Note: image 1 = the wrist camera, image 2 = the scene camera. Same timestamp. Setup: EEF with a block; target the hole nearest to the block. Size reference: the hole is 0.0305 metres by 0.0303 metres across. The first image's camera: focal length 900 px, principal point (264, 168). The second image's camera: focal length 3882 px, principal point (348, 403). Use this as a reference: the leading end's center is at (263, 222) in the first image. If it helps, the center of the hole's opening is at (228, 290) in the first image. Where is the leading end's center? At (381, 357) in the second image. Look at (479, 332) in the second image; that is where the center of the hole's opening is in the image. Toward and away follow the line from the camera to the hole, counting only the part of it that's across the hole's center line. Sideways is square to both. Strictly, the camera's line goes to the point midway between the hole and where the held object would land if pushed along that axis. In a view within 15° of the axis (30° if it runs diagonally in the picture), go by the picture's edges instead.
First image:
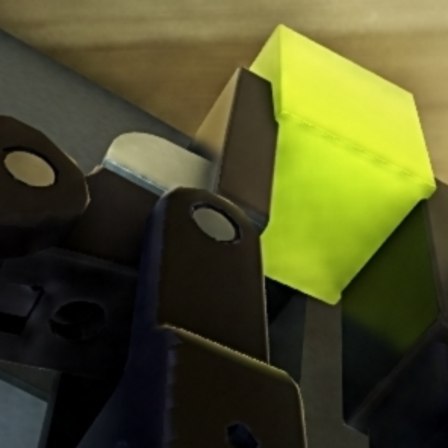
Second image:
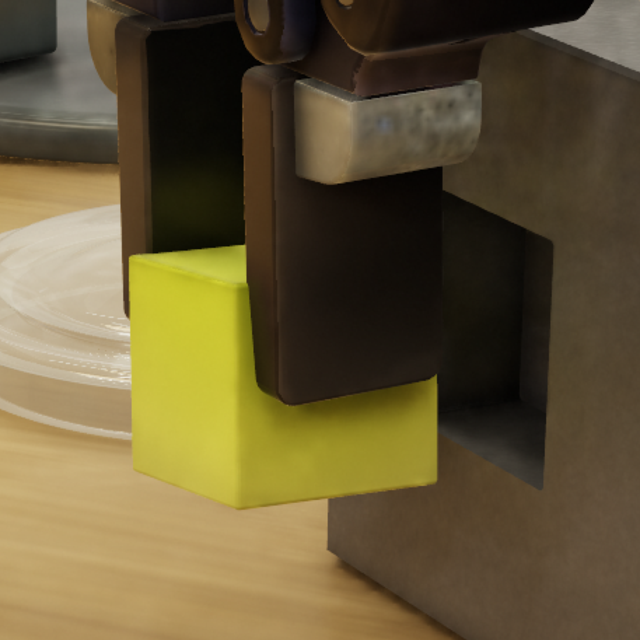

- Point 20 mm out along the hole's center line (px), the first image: (291, 207)
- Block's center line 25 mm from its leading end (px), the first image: (349, 108)
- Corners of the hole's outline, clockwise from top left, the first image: (167, 199), (308, 277), (299, 394), (130, 306)
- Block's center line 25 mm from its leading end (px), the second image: (192, 379)
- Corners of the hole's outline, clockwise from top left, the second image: (417, 177), (554, 241), (543, 492), (410, 416)
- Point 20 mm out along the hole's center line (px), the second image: (333, 355)
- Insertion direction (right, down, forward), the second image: [0.87, -0.14, 0.48]
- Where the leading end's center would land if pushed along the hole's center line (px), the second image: (489, 341)
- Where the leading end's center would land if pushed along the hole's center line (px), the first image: (217, 282)
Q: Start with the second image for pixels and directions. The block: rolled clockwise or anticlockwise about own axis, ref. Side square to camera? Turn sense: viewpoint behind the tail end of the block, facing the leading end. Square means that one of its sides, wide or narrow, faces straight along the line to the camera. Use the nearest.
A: Clockwise
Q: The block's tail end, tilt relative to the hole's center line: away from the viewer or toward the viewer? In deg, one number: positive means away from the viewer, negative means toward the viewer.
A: -1
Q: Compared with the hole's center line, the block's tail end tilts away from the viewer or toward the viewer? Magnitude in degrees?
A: Toward, 1°
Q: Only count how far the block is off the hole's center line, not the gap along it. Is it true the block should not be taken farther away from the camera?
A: No
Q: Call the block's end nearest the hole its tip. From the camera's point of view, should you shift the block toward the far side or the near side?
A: The far side
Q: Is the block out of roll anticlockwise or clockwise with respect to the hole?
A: Anticlockwise
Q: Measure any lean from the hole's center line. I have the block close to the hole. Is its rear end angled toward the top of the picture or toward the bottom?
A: Top
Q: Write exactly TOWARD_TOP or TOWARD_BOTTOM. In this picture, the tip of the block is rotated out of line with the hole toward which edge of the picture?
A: TOWARD_BOTTOM
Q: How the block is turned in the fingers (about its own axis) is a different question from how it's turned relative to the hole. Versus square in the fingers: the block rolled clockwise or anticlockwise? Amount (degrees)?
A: Anticlockwise, 6°
